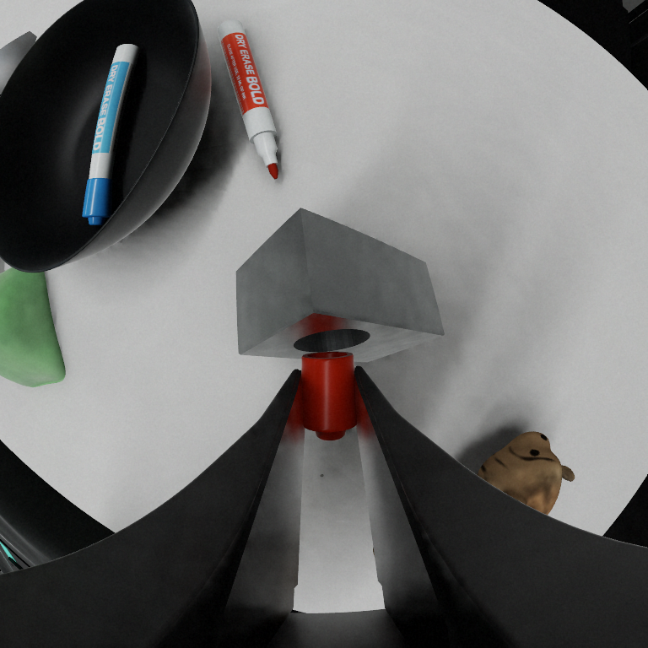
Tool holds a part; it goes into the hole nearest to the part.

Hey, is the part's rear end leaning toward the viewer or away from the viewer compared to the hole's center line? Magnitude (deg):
away, 21°
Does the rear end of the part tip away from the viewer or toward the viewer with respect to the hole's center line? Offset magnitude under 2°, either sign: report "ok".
away
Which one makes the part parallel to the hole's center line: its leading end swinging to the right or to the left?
left
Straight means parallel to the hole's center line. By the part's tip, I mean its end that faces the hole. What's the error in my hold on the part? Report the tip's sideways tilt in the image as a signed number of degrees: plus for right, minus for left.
5°
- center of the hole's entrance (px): (332, 341)
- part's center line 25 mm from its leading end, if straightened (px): (337, 431)
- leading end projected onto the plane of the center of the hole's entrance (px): (326, 343)
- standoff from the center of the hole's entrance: 4 mm
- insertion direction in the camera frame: [-0.13, -0.94, 0.32]
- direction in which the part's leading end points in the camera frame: [-0.04, -1.00, -0.04]
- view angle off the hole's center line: 75°
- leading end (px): (327, 354)
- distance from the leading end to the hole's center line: 3 mm
